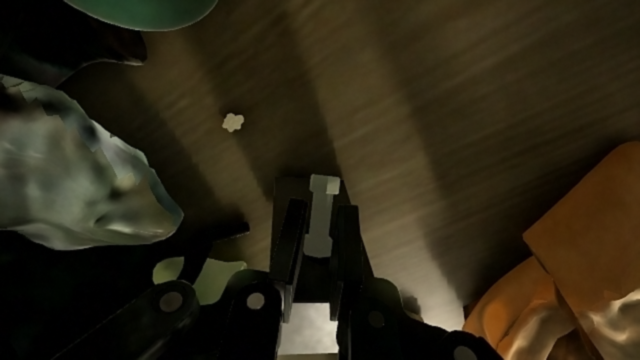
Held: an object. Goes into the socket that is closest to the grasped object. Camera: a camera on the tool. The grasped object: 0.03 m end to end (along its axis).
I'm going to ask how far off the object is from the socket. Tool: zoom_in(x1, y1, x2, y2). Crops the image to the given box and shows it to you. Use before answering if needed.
zoom_in(210, 130, 370, 290)
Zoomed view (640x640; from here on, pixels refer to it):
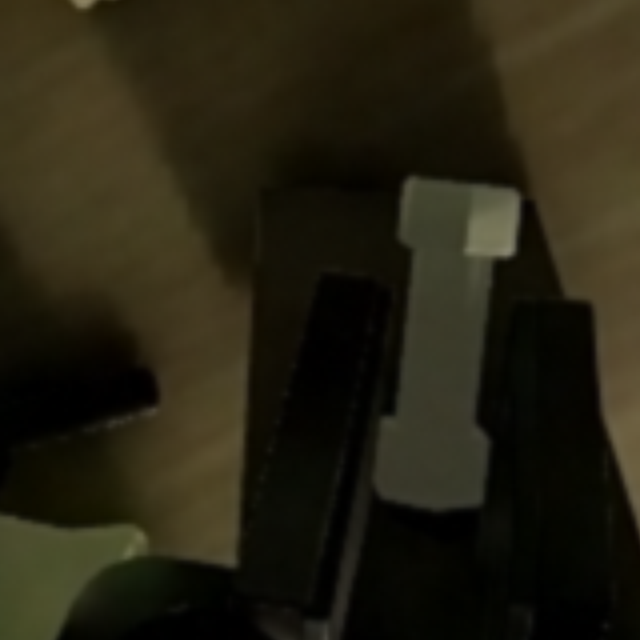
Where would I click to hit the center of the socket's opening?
[441, 495]
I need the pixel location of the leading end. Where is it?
[426, 494]
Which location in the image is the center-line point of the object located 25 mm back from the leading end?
[456, 233]
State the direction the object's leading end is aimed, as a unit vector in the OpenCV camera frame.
[-0.11, 0.99, 0.01]
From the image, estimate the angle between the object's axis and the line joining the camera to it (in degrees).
75°
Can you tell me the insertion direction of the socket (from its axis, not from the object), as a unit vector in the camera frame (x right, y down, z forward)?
[-0.12, 0.85, 0.51]
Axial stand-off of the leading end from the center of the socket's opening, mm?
3.3 mm
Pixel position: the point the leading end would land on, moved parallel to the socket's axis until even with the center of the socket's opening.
[422, 519]
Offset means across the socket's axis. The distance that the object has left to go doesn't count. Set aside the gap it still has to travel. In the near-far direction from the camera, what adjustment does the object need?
Move it farther from the camera.
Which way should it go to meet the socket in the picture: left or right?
Right
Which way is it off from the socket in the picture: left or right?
Left
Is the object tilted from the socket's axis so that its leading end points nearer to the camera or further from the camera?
Nearer
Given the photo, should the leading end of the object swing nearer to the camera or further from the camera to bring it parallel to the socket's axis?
Further
